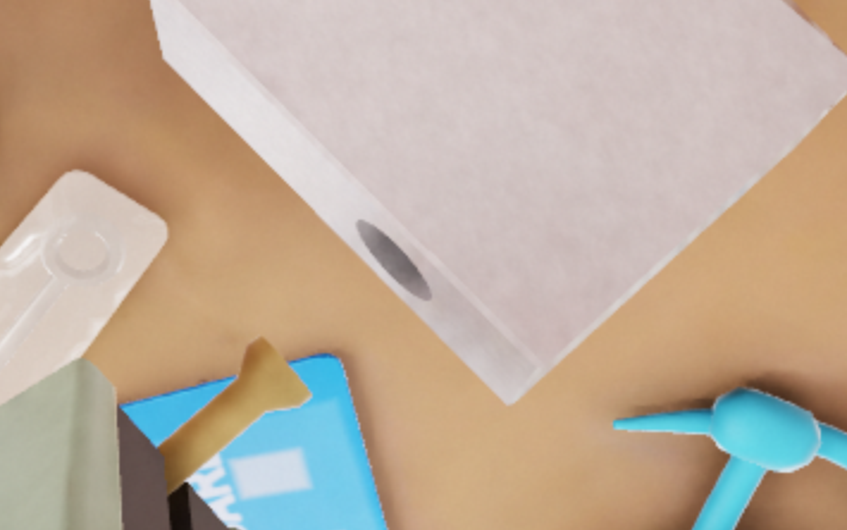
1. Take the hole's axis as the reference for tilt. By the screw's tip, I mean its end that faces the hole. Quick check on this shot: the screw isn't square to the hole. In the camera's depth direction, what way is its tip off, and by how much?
Toward the camera, 3°
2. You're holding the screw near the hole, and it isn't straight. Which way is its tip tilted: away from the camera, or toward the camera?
toward
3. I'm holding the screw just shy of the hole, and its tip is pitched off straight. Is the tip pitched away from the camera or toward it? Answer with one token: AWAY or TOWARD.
TOWARD
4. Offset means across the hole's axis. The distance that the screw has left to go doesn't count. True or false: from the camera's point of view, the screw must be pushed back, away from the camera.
True
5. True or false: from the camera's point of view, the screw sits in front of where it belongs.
True
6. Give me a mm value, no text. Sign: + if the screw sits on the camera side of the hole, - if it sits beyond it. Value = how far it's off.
3.7
